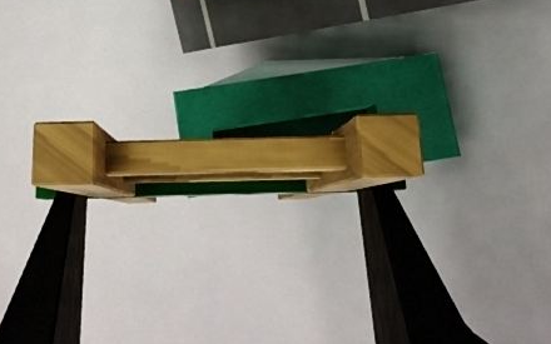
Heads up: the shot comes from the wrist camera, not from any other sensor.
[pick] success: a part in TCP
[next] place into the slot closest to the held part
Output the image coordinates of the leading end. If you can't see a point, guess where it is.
x=216, y=186
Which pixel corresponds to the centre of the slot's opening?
x=296, y=130
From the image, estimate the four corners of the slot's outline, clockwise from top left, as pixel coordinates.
x=211, y=128, x=375, y=103, x=381, y=132, x=216, y=157
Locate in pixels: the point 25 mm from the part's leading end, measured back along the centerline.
x=218, y=180
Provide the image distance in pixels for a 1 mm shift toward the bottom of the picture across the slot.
3.8
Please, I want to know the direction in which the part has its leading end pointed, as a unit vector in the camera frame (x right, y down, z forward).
[0.01, 0.25, 0.97]
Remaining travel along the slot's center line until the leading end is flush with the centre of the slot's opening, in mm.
Can't tell exactly when looking along the axis: about 8 to 27 mm. A side view would help.
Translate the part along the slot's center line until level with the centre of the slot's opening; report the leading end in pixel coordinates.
x=216, y=186
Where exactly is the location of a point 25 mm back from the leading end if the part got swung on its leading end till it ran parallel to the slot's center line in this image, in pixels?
x=217, y=186
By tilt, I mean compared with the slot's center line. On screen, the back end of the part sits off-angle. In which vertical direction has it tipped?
Up
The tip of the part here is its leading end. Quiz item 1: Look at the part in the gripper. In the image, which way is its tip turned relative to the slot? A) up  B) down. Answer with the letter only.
B
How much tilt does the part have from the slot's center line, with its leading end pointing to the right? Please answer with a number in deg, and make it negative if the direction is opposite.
0
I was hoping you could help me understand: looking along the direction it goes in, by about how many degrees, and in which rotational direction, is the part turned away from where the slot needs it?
7° clockwise
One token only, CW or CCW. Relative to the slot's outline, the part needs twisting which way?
CCW
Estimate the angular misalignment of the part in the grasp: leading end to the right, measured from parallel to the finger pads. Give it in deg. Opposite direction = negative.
0
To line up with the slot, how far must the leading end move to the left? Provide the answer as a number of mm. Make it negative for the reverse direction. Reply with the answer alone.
-21.1
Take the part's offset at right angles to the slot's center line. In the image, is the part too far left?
Yes
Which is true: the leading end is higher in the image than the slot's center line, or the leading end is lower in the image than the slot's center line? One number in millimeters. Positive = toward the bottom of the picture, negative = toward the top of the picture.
14.3
